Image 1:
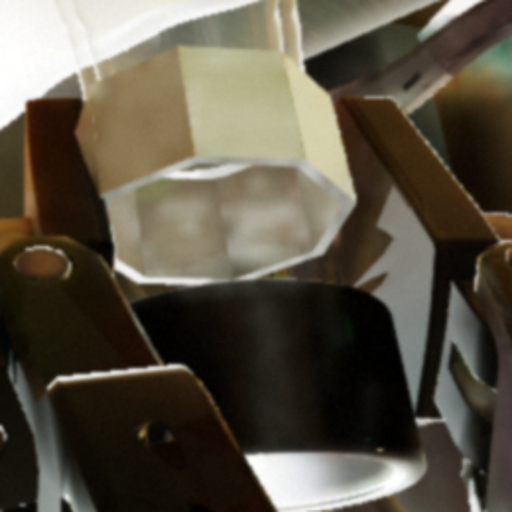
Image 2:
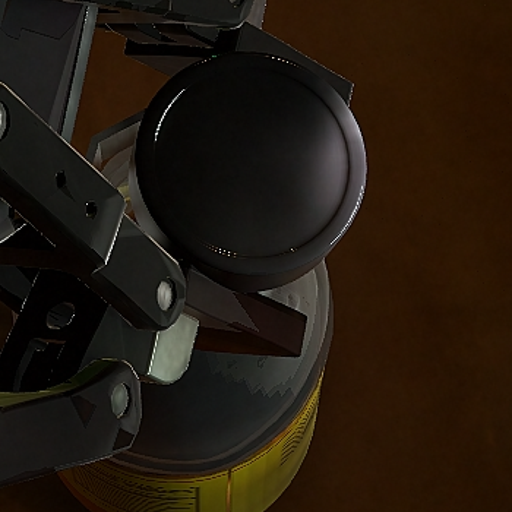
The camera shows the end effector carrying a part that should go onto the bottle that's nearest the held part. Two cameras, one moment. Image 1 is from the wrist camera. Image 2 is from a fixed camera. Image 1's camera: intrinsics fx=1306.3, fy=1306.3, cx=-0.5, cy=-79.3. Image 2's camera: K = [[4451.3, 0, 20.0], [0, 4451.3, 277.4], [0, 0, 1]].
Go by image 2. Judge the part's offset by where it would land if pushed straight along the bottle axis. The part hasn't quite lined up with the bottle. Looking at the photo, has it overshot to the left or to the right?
It has overshot to the right.
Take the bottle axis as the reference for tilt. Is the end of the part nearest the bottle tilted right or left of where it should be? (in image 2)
left
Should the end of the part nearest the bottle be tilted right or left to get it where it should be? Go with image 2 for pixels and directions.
right
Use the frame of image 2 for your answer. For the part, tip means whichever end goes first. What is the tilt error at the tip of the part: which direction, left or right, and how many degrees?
Left, 7°
